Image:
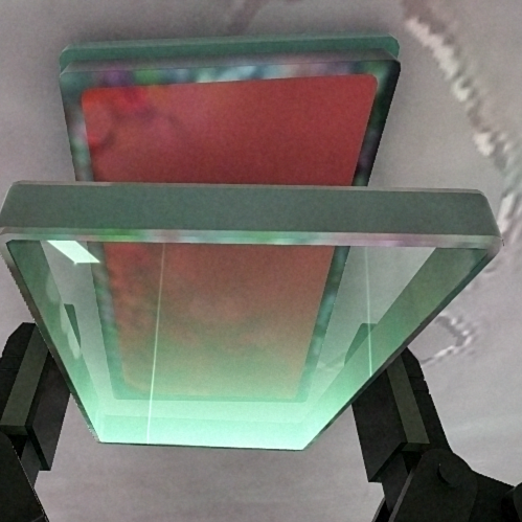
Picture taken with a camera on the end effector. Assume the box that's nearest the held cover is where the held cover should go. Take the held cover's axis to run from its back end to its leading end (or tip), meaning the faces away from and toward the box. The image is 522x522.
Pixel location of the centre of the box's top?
(216, 281)
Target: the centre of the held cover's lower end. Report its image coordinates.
(216, 349)
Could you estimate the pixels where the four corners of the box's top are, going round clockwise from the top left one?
(43, 45), (406, 63), (307, 404), (113, 401)
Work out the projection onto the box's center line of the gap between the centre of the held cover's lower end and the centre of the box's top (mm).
21.7 mm
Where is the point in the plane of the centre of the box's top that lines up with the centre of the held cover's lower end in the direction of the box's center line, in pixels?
(216, 297)
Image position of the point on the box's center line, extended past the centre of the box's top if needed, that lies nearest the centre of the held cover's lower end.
(217, 333)
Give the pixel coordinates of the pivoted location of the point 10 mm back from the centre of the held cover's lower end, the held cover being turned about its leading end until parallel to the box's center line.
(216, 379)
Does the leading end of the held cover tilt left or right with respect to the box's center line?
right
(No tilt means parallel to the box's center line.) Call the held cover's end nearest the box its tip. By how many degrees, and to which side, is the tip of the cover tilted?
2° to the right
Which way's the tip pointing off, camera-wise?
Toward the camera.
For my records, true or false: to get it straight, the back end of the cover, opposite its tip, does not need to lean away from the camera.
True
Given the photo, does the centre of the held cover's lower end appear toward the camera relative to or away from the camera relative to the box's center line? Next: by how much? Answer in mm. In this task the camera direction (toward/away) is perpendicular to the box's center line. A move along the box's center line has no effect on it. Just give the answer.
away, 6.5 mm
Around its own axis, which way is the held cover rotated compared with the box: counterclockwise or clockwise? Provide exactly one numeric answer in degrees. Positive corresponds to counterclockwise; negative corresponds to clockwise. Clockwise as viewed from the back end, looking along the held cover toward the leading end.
-3
